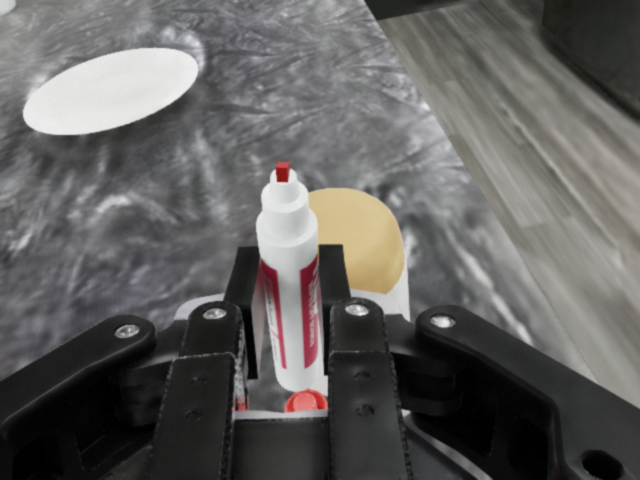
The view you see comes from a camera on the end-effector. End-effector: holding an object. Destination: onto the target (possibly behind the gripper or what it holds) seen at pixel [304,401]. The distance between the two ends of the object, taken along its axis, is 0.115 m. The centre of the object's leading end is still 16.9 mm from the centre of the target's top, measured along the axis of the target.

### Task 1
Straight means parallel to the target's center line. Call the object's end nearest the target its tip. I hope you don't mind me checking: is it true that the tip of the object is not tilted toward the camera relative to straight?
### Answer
Yes
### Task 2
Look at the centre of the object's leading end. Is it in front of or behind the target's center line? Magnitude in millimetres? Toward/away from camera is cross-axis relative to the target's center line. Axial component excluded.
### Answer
3.0 mm behind
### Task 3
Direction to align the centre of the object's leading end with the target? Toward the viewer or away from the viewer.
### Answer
toward
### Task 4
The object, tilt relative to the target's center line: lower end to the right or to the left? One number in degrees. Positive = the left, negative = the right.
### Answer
5
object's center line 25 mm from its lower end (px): (294, 342)
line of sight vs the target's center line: 33°
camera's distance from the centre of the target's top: 24.6 cm
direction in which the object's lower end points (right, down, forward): [0.00, 0.63, 0.78]
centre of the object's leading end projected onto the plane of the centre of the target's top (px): (303, 395)
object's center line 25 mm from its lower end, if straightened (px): (285, 333)
